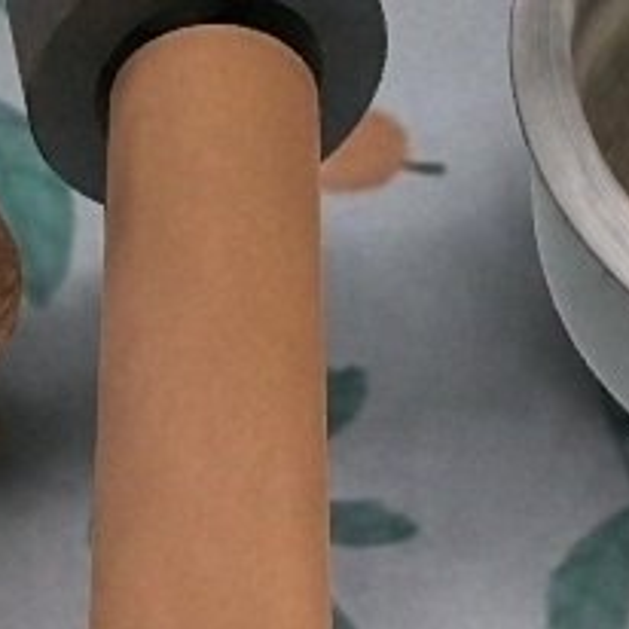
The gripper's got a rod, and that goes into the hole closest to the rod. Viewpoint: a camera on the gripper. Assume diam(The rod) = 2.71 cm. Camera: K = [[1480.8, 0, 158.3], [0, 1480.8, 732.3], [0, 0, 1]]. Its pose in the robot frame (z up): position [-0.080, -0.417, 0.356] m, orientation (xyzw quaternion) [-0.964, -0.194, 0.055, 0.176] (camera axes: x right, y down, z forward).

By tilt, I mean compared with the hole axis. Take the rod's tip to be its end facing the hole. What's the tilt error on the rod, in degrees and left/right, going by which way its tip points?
11.5° right
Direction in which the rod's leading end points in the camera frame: [0.02, -0.93, 0.36]
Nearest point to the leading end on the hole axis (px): [215, 117]
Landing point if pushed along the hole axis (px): [207, 75]
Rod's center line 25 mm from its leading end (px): [212, 258]
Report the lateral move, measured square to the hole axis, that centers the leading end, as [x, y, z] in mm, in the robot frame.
[0.2, 0.1, -2.7]
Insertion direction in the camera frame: [-0.18, -0.91, 0.36]
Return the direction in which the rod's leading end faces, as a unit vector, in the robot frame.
[-0.38, 0.93, 0.00]
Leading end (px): [213, 101]
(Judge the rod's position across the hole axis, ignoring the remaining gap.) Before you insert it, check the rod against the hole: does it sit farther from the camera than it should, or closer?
Closer
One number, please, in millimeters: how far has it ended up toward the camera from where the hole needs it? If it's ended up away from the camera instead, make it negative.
+3 mm
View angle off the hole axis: 46.4 degrees
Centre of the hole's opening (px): [208, 90]
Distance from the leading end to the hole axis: 3 mm
